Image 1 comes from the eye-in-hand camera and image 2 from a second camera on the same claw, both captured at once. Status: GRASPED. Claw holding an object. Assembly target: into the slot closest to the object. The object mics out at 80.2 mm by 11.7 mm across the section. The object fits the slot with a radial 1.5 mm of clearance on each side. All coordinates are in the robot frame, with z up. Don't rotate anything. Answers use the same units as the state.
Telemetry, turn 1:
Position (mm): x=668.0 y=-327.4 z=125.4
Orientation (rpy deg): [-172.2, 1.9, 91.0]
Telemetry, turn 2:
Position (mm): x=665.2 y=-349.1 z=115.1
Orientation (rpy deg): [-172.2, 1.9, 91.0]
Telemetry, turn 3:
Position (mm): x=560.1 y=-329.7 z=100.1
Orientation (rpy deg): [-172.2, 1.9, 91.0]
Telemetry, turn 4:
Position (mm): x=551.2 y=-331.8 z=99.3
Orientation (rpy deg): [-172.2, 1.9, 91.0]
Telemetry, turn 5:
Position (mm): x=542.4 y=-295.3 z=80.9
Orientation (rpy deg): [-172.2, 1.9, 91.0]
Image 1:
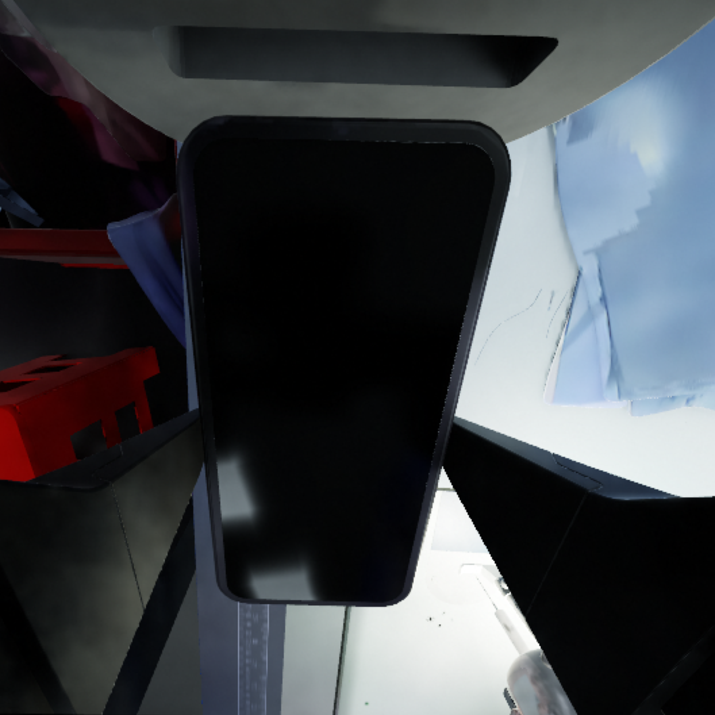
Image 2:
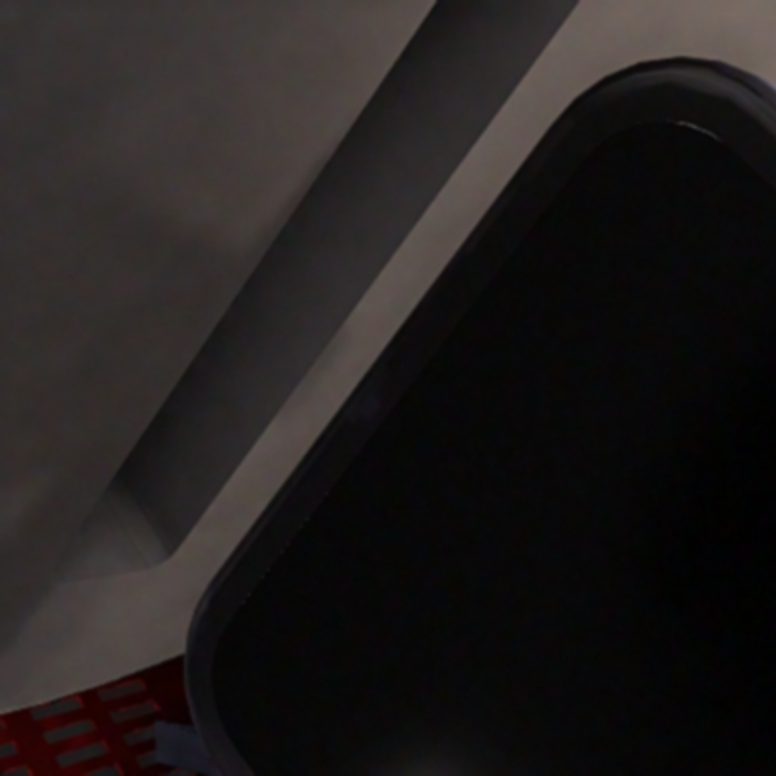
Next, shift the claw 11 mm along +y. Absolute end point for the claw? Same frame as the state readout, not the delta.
x=542.4 y=-284.3 z=80.9

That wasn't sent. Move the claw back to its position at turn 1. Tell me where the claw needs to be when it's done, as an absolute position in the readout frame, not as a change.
x=668.0 y=-327.4 z=125.4
